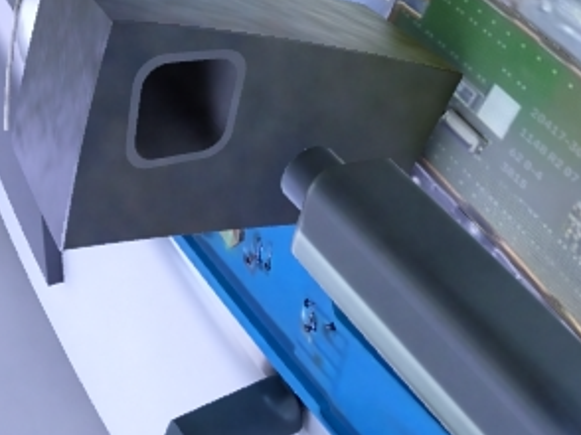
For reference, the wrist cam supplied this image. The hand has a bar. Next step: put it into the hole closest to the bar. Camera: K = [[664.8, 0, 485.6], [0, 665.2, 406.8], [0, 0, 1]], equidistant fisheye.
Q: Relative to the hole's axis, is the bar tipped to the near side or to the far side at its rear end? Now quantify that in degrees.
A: 2° to the far side
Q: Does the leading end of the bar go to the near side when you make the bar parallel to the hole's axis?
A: No
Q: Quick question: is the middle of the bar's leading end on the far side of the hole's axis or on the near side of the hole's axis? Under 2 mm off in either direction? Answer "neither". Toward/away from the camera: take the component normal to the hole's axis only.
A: Far side
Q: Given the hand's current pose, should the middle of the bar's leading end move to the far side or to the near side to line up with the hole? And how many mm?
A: 4.8 mm to the near side
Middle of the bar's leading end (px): (307, 171)
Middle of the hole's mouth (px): (185, 109)
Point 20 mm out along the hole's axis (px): (236, 168)
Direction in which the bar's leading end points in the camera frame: [-0.66, -0.71, 0.24]
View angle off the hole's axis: 38°
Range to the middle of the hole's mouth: 12.1 cm
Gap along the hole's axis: 26.3 mm
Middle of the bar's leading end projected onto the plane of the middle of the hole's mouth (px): (231, 94)
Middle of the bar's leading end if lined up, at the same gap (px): (255, 190)
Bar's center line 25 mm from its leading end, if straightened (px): (404, 271)
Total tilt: 2°
